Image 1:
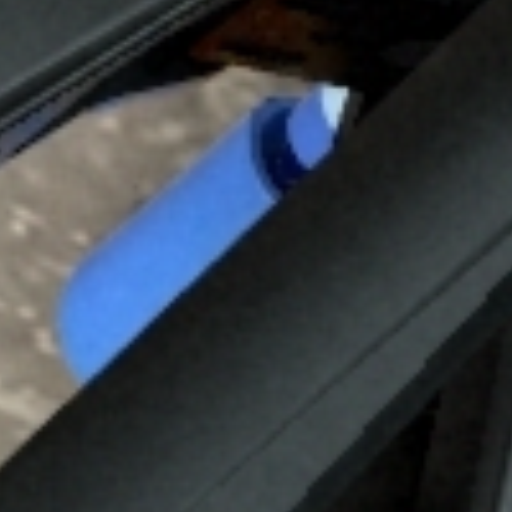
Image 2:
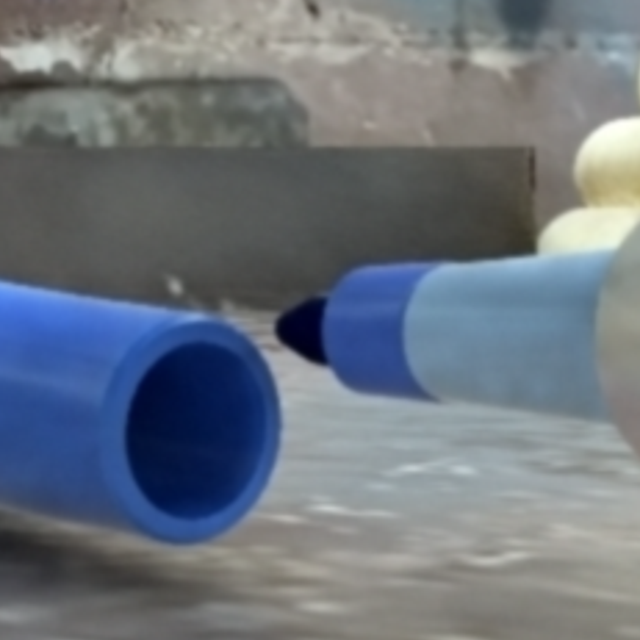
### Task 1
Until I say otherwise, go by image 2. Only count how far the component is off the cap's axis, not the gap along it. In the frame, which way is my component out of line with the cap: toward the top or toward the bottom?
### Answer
top
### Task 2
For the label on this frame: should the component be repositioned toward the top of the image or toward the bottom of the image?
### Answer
Bottom
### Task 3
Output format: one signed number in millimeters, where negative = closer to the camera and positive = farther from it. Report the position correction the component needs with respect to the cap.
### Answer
-2.7
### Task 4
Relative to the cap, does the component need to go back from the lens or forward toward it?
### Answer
Forward toward the lens, 2.7 mm.
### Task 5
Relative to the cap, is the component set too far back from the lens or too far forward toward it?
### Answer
Too far back from the lens, 2.7 mm.
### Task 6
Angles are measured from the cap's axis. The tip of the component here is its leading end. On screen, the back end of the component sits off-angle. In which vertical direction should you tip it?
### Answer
Down
